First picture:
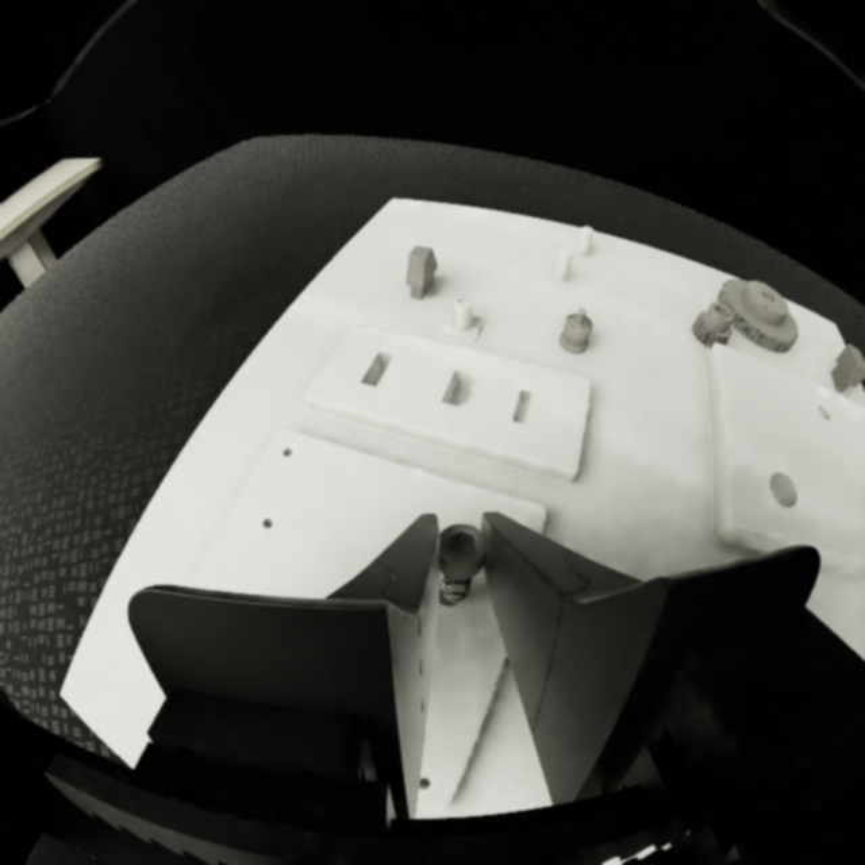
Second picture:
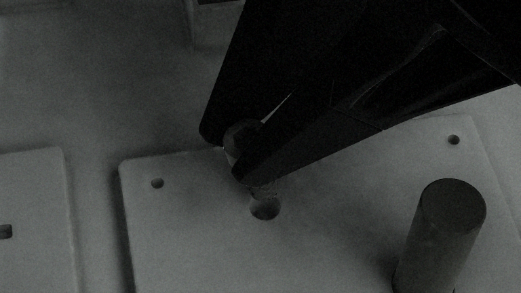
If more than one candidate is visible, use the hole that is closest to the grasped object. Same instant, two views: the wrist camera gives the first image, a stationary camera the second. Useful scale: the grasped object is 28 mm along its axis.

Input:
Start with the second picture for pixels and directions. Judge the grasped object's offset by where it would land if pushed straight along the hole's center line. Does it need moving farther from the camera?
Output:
No.
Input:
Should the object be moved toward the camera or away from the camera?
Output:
toward the camera
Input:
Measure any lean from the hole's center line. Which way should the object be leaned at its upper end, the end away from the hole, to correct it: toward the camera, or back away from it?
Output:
Back away from it
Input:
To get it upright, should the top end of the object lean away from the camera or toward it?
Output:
away
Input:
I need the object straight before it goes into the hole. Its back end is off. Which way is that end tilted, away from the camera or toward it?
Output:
Toward the camera.
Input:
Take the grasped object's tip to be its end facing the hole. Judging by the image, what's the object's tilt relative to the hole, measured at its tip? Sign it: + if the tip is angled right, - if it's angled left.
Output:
12°
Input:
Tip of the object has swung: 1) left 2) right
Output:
2
